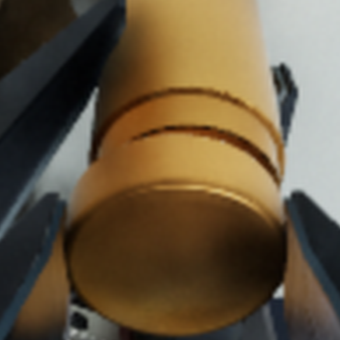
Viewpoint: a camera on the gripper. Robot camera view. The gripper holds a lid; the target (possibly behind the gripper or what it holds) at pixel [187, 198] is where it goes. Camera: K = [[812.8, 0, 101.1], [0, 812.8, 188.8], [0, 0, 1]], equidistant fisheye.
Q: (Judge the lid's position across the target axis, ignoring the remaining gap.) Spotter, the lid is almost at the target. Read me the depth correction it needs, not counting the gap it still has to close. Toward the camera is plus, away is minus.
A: -2 mm
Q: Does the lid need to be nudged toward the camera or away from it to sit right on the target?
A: Away from it
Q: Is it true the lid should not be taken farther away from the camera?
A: No
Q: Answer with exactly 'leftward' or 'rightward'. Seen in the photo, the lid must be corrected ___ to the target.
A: rightward
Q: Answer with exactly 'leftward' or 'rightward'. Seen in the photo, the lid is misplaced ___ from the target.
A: leftward
